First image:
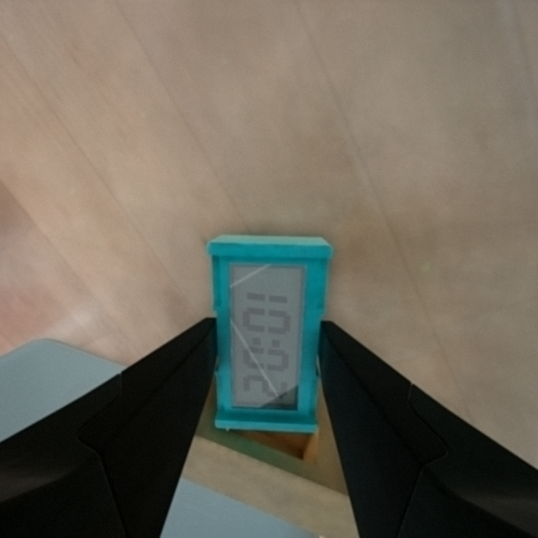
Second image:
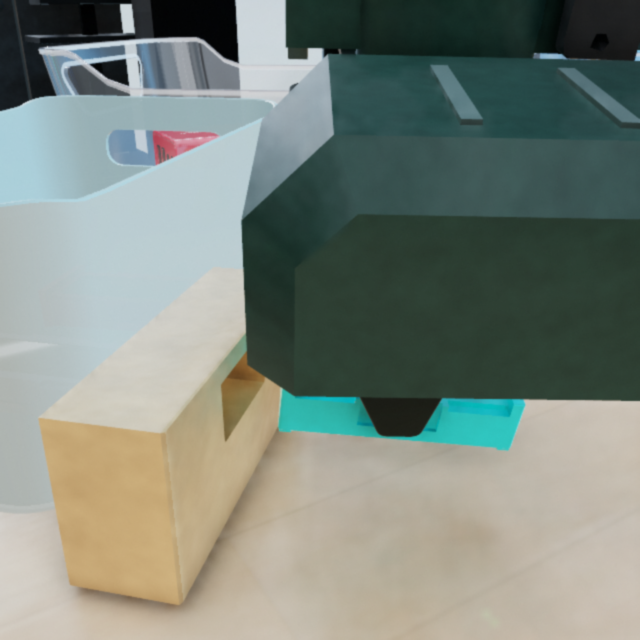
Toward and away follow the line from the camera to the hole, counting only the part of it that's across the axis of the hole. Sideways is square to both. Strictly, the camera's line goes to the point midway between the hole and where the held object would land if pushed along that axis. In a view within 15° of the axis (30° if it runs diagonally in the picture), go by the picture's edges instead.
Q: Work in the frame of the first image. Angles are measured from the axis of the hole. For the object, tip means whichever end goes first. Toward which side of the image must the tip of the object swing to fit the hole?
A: Left
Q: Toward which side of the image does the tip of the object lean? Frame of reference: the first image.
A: Right
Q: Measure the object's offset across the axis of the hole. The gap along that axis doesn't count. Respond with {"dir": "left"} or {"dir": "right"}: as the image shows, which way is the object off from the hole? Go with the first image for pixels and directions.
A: {"dir": "left"}
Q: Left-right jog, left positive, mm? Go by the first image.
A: -5 mm
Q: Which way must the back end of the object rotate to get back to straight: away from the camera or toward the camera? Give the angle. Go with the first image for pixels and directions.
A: Toward the camera, 5°
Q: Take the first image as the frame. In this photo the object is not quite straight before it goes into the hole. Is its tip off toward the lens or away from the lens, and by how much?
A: Toward the lens, 5°
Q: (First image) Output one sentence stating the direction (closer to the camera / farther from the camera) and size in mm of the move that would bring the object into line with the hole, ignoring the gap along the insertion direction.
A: Move it 3 mm farther from the camera.
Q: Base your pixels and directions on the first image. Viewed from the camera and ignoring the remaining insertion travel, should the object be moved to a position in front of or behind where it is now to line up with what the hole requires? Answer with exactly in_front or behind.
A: behind
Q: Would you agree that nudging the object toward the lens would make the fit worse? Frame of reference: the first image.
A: Yes
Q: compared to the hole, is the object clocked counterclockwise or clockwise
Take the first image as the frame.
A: counterclockwise
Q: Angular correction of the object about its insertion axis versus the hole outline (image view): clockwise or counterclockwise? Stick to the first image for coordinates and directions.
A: clockwise
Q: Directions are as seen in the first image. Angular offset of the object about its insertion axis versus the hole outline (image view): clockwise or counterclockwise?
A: counterclockwise
